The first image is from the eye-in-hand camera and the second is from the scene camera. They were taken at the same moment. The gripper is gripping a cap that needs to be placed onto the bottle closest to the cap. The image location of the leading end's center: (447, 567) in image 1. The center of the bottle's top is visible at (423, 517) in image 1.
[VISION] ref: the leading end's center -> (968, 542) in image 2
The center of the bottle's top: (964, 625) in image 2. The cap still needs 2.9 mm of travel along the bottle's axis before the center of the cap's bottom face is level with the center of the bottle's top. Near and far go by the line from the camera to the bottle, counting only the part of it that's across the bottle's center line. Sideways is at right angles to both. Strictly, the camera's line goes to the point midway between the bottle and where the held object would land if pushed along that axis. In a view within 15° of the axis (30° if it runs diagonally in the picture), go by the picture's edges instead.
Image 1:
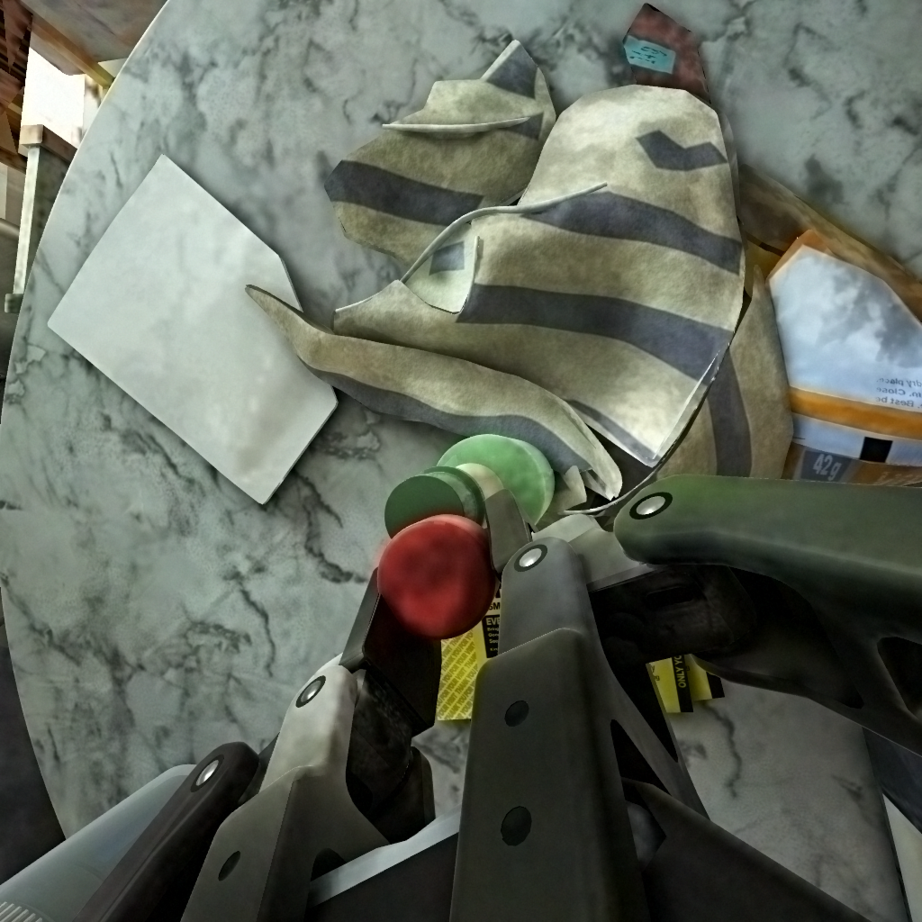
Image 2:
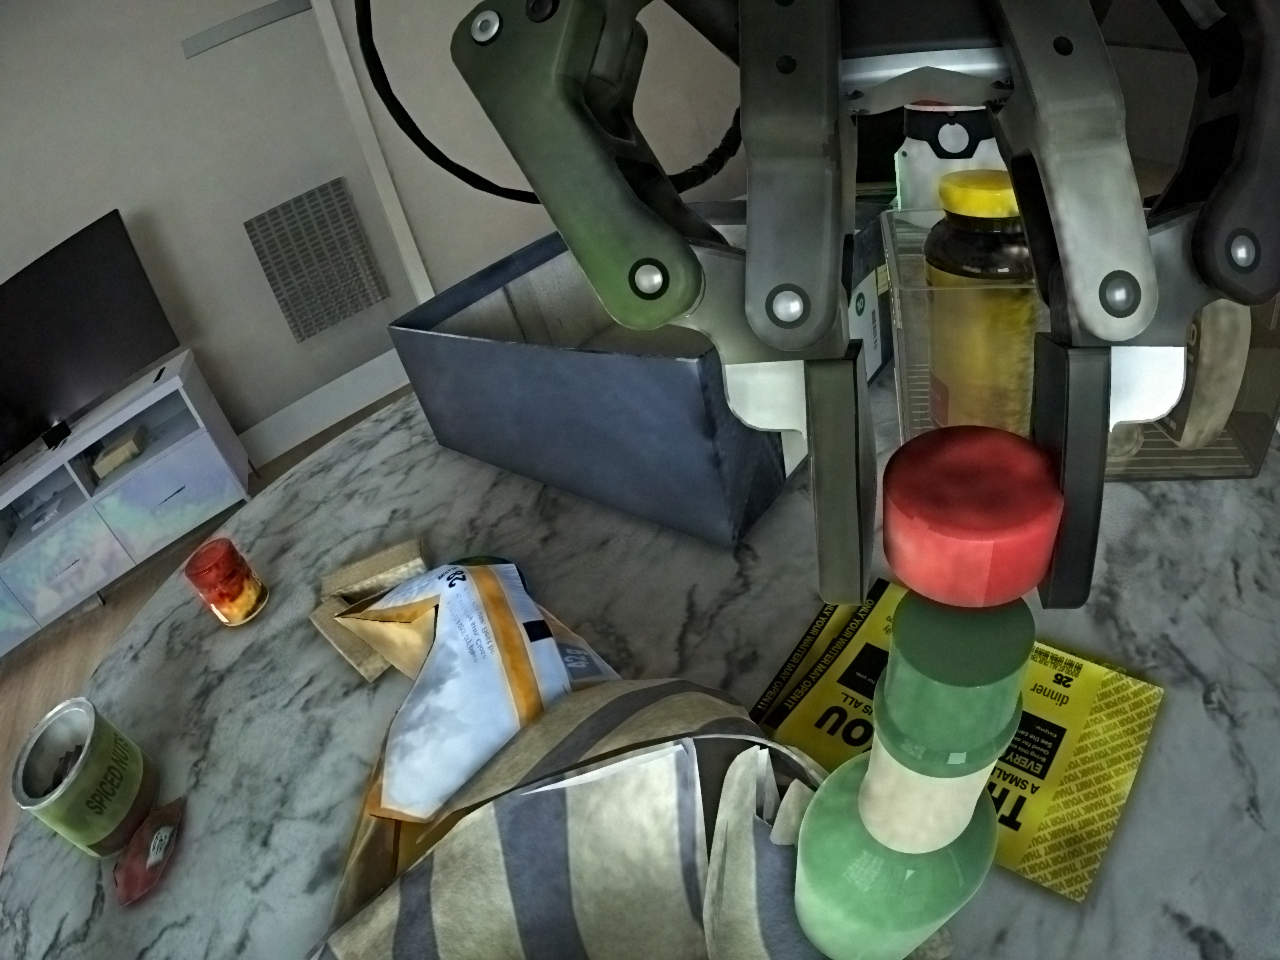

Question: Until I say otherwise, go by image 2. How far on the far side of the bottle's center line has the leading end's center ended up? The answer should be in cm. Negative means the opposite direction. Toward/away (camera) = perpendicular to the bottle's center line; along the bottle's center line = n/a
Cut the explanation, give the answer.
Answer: 1.3

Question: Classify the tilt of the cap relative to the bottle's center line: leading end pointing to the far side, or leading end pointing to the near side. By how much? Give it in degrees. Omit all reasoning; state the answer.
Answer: 0°
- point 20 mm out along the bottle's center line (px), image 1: (396, 529)
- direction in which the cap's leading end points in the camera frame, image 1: [0.19, 0.00, 0.98]
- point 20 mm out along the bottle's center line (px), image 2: (980, 515)
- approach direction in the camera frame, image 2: [0.24, 0.79, 0.57]
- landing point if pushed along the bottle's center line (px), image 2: (966, 556)
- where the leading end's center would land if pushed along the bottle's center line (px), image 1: (450, 564)
